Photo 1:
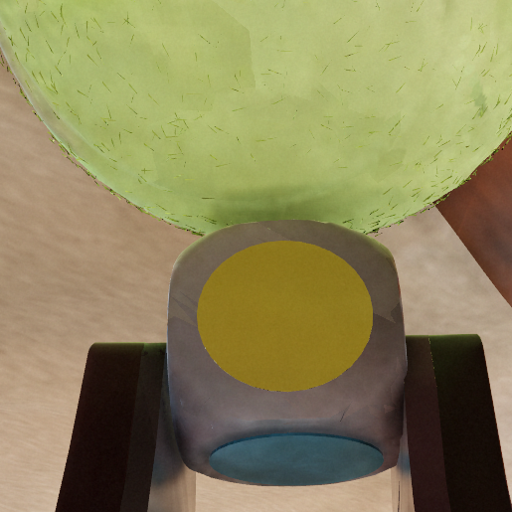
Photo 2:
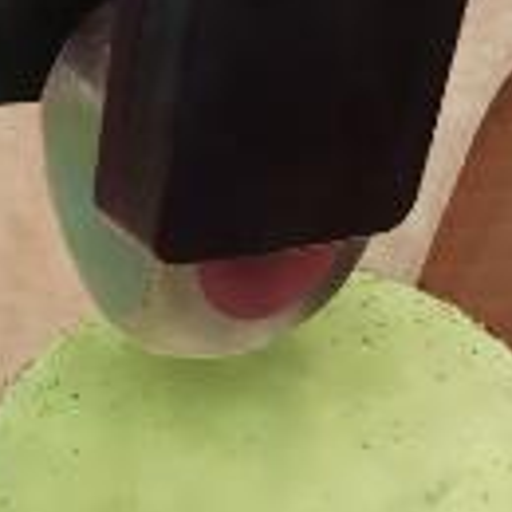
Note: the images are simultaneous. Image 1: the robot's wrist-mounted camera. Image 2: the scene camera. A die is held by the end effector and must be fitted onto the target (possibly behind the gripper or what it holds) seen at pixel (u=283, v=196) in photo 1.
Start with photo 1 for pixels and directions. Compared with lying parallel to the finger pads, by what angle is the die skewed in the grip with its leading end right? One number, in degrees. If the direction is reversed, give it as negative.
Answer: -1
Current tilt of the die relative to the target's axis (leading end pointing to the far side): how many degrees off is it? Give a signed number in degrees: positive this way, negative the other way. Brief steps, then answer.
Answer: Leading end at [286, 268]
10 mm back along its center line: [287, 362]
If it were straight, that would be at [288, 362]
The difference has a component of 0.7 px to the far side
At about 4.59 px/mm, that's 0.7 / 4.59 = 0.2 mm
Its tail end leans asin(0.2 / 10) = 1° that way, so its leading end points to the near side
So: -1
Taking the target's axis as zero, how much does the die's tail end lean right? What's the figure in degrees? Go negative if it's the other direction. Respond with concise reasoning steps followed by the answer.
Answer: Leading end at [286, 268]
10 mm back along its center line: [287, 362]
If it were straight, that would be at [288, 362]
The difference has a component of 0.1 px left
At about 10.86 px/mm, that's 0.1 / 10.86 = 0.0 mm
Its tail end leans asin(0.0 / 10) = 0° that way
So: 0
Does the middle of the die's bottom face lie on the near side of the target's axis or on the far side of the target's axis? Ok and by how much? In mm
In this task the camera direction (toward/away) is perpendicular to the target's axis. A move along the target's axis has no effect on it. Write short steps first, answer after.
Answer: Photo 1: leading end at [286, 268], target at [283, 196]
Photo 2: leading end at [207, 282], target at [250, 329]
Let g be the gap along the axis, d the offset away from photo 1's camera, and s the offset to the right in photo 1
s ≈ 0.2 mm
In photo 1 it looks 6.9 mm out along the axis: 0.82 g + 0.58 d = 6.9
In photo 2 it looks -3.1 mm across the axis (right is positive): -0.88 d + 0.48 s = -3.1
Solving: g = 5.8 mm, d = 3.6 mm
So: 3.6 mm to the far side
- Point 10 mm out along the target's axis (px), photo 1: [285, 286]
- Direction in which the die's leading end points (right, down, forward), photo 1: [-0.03, -0.89, 0.45]
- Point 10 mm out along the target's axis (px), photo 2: [246, 217]
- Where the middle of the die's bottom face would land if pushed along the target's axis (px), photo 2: [211, 346]
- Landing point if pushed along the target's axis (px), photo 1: [285, 217]
